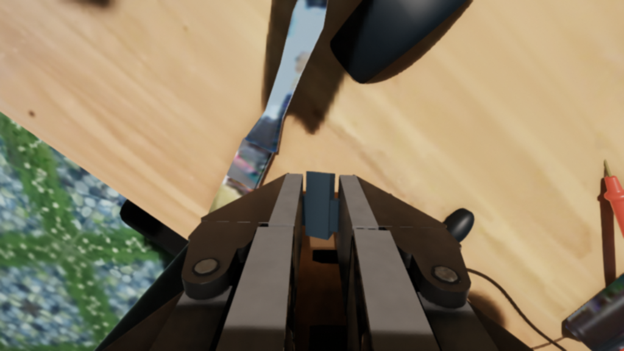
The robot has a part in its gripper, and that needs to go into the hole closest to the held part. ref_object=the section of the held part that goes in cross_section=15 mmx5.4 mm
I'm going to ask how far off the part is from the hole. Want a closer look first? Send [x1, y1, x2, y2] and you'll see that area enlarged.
[210, 160, 400, 350]
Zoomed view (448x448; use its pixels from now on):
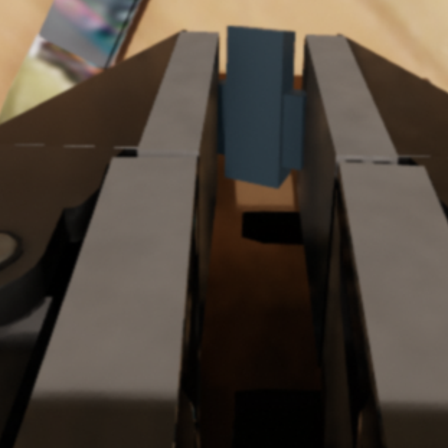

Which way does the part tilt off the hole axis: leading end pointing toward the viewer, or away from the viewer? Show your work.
Leading end at (257, 176)
20 mm back along its center line: (261, 52)
If it were straight, that would be at (260, 57)
The difference has a component of 5.8 px away from the viewer
At about 2.25 px/mm, that's 5.8 / 2.25 = 2.6 mm
Its back end leans asin(2.6 / 20) = 7° that way, so its leading end points toward the viewer
Answer: toward

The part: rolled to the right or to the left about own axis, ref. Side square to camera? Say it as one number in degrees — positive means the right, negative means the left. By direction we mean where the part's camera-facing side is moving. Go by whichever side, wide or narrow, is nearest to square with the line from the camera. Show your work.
Across its leading end, its midline runs from (231, 171) to (284, 182)
Square to the camera, that would run from (229, 175) to (286, 178)
So it's rolled about 23° to the left
Answer: -23

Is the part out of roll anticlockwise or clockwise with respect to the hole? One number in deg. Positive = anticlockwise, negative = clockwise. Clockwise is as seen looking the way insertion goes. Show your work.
Across its leading end, its midline runs from (231, 171) to (284, 182)
Matched to the hole, that would run from (229, 176) to (286, 177)
So it's rolled about 24° clockwise
Answer: -24

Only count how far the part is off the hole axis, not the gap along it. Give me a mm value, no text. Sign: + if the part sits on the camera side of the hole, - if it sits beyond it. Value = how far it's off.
6.7

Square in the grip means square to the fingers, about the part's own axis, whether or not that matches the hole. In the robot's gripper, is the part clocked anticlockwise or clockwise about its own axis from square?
clockwise

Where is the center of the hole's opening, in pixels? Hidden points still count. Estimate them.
(296, 227)

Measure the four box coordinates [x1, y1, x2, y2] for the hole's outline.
[241, 211, 353, 245]

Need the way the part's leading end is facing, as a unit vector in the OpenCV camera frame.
[-0.02, 0.98, 0.18]

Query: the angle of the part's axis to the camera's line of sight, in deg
66

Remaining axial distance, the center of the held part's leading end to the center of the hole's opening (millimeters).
13.6 mm

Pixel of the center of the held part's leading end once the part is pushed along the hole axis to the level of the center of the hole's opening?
(255, 249)
